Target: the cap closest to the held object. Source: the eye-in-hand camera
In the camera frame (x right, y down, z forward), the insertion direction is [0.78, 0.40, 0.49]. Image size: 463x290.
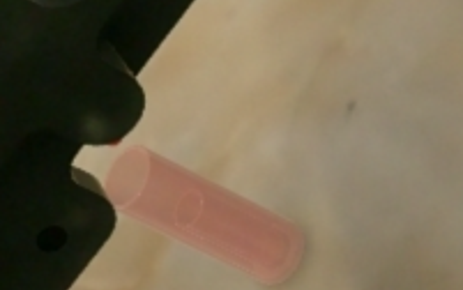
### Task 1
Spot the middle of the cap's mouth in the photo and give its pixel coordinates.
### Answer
(125, 177)

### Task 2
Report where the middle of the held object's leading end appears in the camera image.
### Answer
(120, 141)

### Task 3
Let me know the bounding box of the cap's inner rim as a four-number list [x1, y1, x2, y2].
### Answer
[105, 149, 146, 205]

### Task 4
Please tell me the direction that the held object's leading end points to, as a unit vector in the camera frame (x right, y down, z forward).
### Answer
[0.78, 0.39, 0.49]

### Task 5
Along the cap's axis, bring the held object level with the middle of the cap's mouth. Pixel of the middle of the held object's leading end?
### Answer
(143, 153)
